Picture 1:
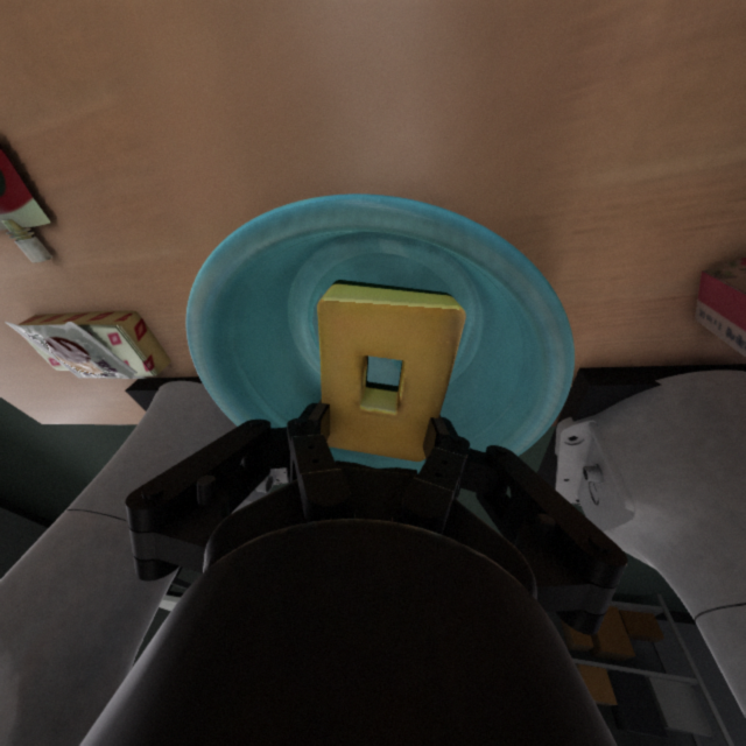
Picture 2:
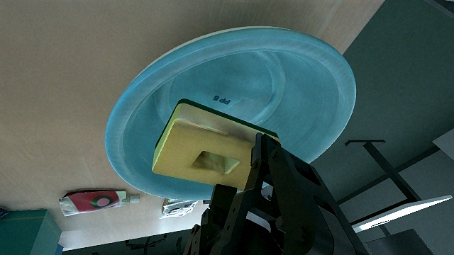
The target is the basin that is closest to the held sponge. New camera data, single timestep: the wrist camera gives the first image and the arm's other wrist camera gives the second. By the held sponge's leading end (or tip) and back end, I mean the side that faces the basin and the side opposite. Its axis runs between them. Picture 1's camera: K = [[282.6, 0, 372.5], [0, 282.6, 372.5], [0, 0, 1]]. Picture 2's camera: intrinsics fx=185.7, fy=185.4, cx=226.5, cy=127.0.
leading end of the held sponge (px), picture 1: (385, 365)
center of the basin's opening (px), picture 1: (368, 391)
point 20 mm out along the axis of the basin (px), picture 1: (363, 412)
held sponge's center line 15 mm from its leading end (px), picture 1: (382, 379)
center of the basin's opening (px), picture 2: (237, 144)
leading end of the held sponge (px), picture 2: (217, 140)
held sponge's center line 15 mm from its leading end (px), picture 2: (218, 152)
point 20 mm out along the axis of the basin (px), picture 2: (242, 160)
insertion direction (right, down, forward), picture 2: [-0.22, -0.74, 0.63]
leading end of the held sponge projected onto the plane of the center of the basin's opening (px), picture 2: (216, 133)
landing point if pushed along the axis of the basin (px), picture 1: (386, 356)
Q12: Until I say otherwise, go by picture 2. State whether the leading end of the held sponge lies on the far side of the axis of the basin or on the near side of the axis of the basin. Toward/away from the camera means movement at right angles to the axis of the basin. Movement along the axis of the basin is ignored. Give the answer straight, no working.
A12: near side
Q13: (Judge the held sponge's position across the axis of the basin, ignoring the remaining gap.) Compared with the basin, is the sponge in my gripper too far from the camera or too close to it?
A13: It's too close to the camera.
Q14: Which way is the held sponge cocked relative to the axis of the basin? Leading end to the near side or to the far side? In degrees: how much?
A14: 6 degrees to the far side
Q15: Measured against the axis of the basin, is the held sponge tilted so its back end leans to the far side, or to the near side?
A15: near side
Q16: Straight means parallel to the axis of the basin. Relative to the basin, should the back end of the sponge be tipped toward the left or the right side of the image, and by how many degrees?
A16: Toward the right side, 6 degrees
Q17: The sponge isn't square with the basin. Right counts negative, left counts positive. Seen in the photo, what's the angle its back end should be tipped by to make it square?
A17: -6°
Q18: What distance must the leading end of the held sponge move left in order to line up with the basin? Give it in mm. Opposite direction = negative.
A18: -18
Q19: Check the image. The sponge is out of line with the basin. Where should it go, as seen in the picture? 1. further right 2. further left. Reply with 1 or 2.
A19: 1
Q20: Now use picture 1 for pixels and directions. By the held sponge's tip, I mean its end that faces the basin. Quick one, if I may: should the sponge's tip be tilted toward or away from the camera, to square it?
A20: Toward
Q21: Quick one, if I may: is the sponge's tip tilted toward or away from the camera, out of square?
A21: Away
